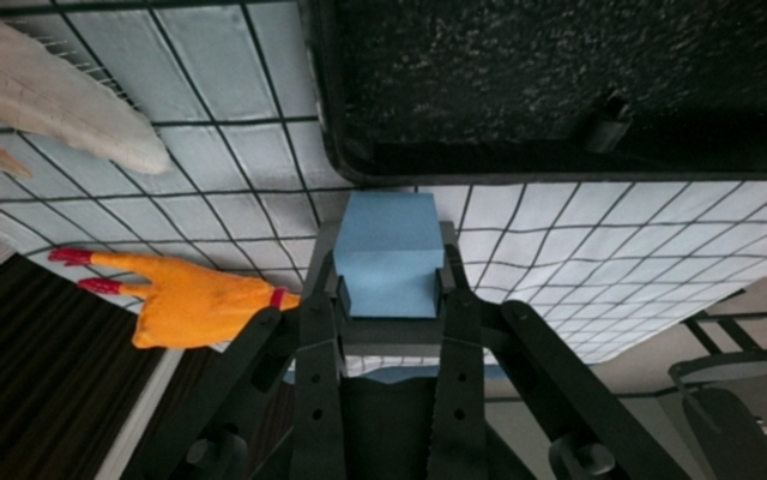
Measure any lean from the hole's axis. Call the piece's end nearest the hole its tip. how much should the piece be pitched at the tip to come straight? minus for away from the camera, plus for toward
-8.0°
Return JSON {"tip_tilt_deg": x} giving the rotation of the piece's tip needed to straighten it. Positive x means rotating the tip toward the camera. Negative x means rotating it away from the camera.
{"tip_tilt_deg": -8.0}
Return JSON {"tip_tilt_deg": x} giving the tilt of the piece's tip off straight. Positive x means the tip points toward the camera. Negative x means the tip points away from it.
{"tip_tilt_deg": 8.0}
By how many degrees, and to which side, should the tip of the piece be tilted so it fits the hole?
2.2° to the left
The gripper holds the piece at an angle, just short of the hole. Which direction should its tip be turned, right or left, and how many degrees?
Left, 2.2 degrees
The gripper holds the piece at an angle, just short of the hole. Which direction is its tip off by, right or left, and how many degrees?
Right, 2.2 degrees
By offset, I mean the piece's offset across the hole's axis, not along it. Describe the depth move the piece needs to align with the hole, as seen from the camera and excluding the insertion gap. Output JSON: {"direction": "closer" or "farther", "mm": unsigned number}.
{"direction": "farther", "mm": 2.7}
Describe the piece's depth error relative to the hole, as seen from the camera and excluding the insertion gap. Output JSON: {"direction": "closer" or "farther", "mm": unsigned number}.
{"direction": "closer", "mm": 2.7}
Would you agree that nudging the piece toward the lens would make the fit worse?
Yes
